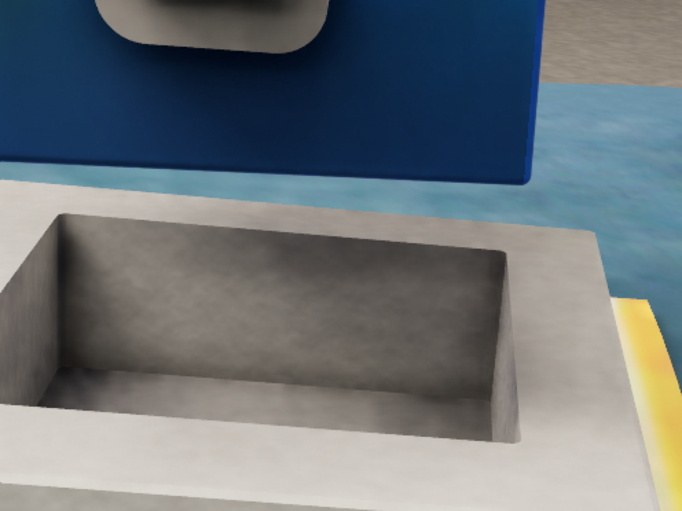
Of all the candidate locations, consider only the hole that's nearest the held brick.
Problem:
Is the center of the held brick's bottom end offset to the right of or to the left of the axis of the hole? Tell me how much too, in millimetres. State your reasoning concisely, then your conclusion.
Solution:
Leading end at [247, 96], hole at [259, 313]
Gap along the axis ≈ 29.2 mm
Pushed straight in, it lands at [238, 319]
Its miss has a component of 21.1 px left
Scale that way ≈ 7.91 px/mm
Offset = 21.1 / 7.91 = 2.7 mm
Answer: Left, 2.7 mm

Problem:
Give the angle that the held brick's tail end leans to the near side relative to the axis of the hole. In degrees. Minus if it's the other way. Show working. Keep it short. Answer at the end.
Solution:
If it were straight, the held brick would be seen about 76° from end-on
It's seen about 75° from end-on
Its tail end leans 76 - 75 = 1° to the near side, so its leading end points to the far side
Answer: +1

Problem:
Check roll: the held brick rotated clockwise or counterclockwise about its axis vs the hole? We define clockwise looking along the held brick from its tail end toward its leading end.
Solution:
Counterclockwise

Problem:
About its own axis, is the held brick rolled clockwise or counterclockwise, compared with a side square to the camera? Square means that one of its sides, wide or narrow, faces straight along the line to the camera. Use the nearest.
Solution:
Clockwise

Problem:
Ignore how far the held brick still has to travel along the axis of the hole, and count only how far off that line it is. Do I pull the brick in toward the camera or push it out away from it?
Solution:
Push it out away from the camera, 2.5 mm.

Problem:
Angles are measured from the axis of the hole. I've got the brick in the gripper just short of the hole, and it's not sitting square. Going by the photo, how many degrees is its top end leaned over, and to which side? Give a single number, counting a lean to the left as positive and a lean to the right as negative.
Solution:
2°

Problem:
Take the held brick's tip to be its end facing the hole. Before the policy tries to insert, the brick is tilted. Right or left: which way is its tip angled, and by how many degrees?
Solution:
Right, 2 degrees

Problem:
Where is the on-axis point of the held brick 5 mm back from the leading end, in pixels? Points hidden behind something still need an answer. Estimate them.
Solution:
[248, 55]

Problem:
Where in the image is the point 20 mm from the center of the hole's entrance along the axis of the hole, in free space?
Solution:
[266, 164]

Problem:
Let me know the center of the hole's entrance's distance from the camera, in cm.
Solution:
21.5 cm

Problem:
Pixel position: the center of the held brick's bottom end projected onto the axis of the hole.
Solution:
[270, 92]
